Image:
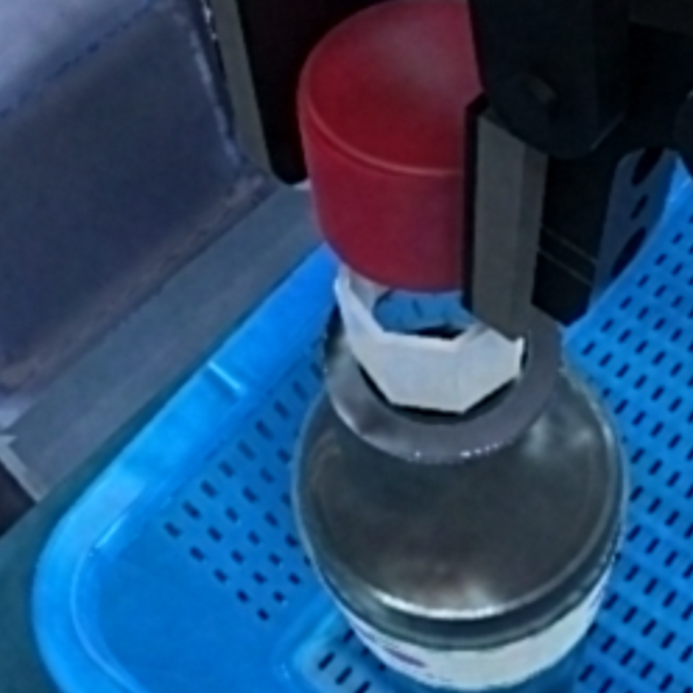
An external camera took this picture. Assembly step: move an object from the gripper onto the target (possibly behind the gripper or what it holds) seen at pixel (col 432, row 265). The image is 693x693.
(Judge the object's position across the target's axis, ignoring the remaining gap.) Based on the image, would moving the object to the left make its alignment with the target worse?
No
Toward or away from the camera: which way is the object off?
Away from the camera
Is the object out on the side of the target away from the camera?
Yes
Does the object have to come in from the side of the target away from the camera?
Yes
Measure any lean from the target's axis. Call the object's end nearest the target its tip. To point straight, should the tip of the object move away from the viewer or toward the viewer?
away
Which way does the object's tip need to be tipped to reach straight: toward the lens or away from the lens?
Away from the lens, by 3.3°.
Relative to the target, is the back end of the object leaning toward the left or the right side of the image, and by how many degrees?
Toward the right side, 2.6 degrees
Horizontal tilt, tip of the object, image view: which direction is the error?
Left
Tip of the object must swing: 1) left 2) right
2
